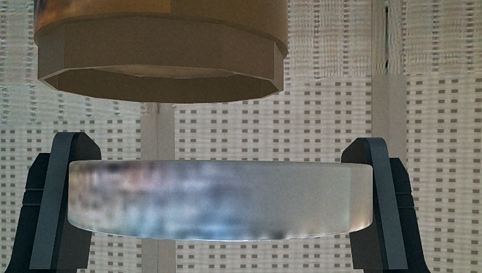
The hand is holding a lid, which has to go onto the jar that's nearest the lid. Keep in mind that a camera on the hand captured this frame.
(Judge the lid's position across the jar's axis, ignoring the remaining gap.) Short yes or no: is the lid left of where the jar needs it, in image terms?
No

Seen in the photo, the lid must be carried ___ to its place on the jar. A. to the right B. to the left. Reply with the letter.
B

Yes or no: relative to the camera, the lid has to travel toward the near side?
No

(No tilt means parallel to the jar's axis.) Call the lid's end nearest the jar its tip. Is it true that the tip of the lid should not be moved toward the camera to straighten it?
No

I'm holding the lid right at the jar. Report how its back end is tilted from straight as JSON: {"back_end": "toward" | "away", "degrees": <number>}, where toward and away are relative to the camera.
{"back_end": "toward", "degrees": 4}

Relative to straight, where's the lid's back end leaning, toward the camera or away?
It's leaning toward the camera.
